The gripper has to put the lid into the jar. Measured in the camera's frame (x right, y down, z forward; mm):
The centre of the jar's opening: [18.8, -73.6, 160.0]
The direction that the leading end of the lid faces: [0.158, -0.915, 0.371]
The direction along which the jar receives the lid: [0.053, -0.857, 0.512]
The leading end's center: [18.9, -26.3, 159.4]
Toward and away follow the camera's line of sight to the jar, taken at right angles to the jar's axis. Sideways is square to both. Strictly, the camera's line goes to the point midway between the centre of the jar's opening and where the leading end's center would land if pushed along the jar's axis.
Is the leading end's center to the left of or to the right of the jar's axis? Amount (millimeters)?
0 mm
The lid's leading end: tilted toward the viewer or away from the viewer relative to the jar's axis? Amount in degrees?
Toward, 8°
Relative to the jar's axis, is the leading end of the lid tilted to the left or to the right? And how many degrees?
Right, 7°
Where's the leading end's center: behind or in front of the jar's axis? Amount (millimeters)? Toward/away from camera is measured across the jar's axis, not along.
Behind, 24 mm
